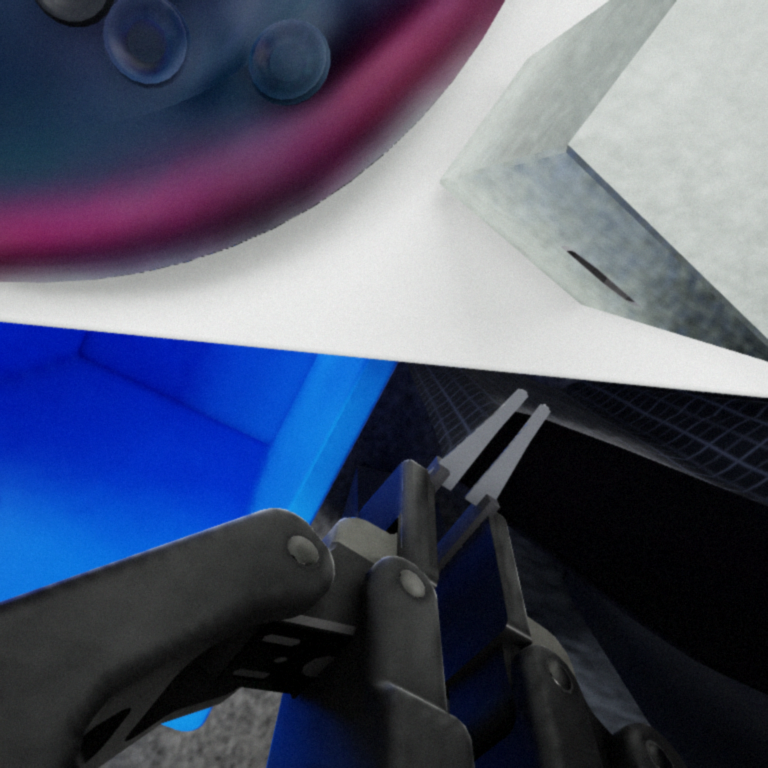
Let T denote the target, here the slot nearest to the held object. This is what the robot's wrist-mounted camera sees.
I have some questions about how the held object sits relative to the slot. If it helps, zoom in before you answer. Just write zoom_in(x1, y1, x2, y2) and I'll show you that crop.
zoom_in(308, 220, 768, 680)
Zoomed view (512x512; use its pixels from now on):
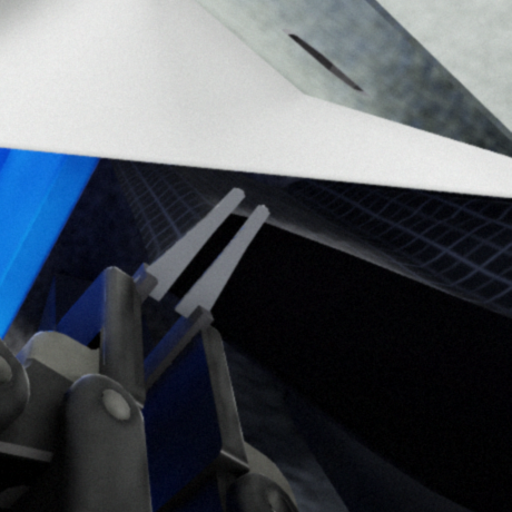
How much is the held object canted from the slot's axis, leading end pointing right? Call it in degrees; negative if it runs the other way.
0
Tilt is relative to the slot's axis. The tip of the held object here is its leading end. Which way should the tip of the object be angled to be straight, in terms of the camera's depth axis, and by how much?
Away from the camera, 4°
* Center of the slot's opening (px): [325, 62]
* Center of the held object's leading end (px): [253, 198]
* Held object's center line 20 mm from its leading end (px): [190, 275]
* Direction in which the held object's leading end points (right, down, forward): [0.58, -0.79, -0.21]
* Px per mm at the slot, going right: 5.5
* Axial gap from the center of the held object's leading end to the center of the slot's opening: 27.8 mm
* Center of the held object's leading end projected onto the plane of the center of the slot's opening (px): [348, 82]
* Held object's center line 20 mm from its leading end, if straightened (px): [189, 277]
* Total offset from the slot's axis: 6.0 mm
